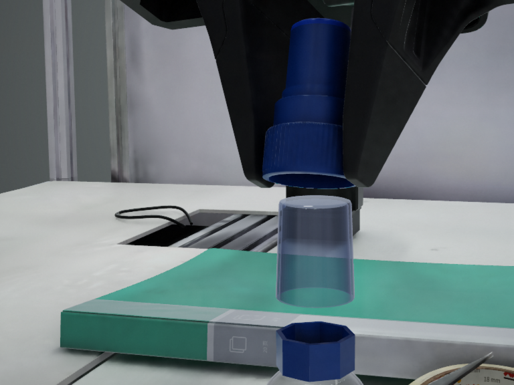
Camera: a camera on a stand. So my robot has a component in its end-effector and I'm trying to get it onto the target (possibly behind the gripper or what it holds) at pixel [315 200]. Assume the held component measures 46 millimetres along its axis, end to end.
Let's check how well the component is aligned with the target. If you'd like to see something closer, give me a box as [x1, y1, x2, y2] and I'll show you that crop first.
[150, 0, 430, 280]
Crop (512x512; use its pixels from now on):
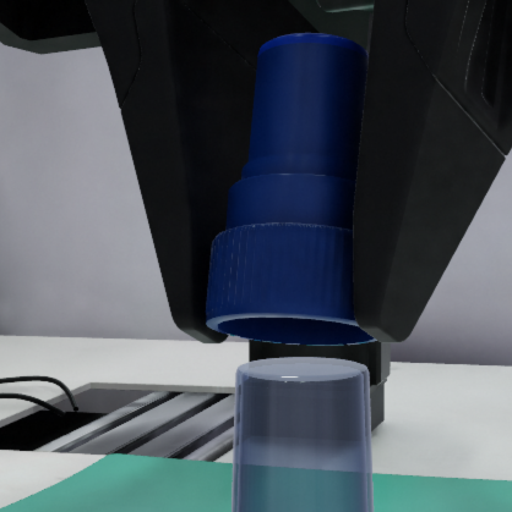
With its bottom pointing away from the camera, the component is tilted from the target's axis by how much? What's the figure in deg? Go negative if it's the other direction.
-17
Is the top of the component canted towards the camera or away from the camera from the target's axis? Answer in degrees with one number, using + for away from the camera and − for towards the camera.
17
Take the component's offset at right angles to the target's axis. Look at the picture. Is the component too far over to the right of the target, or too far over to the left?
left
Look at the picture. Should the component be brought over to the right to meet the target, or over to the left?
right
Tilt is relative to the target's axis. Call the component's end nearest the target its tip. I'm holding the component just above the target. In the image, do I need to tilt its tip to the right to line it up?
Yes
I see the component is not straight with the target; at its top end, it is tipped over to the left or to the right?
It is tipped to the right.
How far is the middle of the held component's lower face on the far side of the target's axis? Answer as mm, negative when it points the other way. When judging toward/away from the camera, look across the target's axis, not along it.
-1
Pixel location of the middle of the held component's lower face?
[296, 331]
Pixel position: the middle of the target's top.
[302, 365]
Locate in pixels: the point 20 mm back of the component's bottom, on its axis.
[304, 205]
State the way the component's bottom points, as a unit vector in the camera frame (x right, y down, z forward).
[-0.07, 0.99, -0.15]
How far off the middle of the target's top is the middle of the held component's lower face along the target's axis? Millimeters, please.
6 mm
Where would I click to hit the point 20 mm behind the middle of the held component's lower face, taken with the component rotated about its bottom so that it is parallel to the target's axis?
[296, 201]
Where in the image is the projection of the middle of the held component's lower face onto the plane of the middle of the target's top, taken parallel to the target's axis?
[296, 367]
